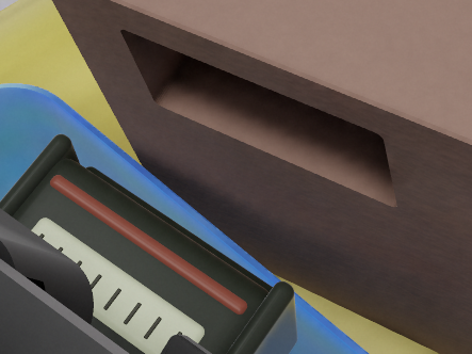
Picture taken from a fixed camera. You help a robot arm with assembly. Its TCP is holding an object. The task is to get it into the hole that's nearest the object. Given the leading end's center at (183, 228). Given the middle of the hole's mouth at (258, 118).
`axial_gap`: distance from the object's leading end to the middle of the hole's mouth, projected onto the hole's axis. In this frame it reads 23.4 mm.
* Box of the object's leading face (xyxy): [63, 125, 302, 331]
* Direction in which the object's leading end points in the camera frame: [0.59, -0.70, 0.41]
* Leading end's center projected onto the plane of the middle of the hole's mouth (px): (249, 117)
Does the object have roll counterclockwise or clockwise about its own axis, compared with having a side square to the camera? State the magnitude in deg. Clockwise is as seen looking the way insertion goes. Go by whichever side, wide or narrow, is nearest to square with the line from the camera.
Counterclockwise, 18°
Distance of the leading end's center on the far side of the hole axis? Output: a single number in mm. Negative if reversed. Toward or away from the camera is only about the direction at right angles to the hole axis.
1.9
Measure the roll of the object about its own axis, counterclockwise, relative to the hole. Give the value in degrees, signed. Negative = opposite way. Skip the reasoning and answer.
-7
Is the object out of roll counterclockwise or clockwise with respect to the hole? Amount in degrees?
Clockwise, 7°
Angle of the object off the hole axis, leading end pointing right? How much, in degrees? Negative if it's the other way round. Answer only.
6
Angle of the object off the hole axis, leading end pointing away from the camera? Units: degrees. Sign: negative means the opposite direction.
0
